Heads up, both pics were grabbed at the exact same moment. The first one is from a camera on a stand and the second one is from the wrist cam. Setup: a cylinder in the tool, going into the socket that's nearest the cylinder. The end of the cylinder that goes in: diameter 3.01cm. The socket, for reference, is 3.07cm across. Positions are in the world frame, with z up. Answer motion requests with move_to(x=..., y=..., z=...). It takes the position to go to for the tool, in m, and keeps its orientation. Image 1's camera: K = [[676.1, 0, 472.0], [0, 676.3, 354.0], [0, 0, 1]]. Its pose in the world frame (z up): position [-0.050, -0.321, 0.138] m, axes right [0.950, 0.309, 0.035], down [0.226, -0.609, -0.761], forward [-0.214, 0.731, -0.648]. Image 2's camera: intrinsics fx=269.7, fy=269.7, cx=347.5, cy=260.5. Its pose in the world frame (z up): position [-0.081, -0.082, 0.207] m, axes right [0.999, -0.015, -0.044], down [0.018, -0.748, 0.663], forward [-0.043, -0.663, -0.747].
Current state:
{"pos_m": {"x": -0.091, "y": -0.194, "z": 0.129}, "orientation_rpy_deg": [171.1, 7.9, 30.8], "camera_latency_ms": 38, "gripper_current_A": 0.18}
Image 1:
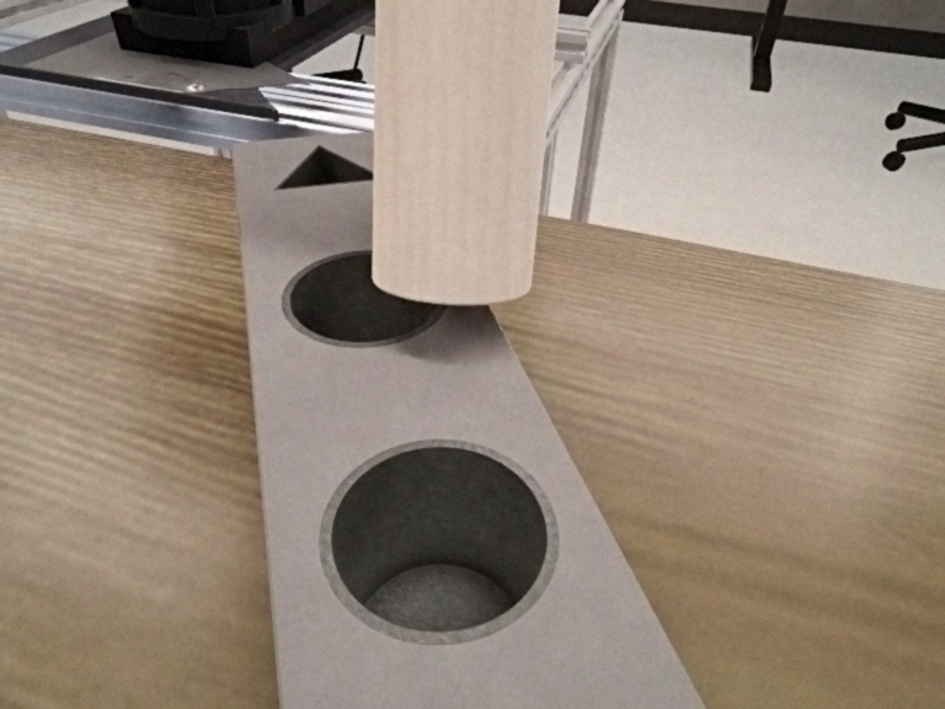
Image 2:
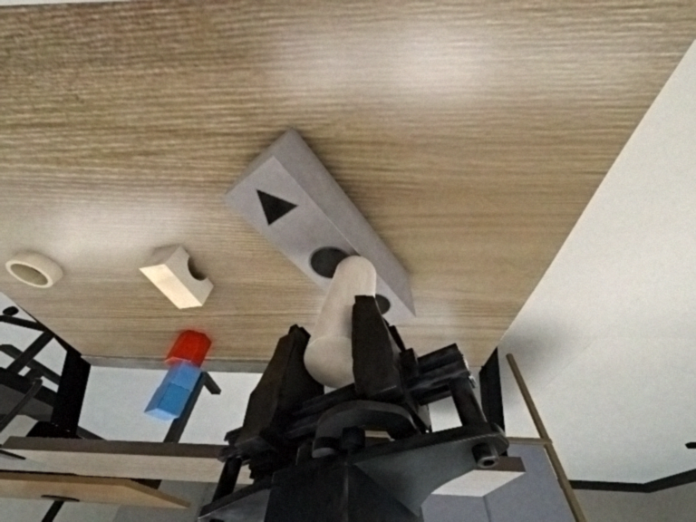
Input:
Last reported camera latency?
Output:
38 ms
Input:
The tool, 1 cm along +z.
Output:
move_to(x=-0.091, y=-0.194, z=0.139)
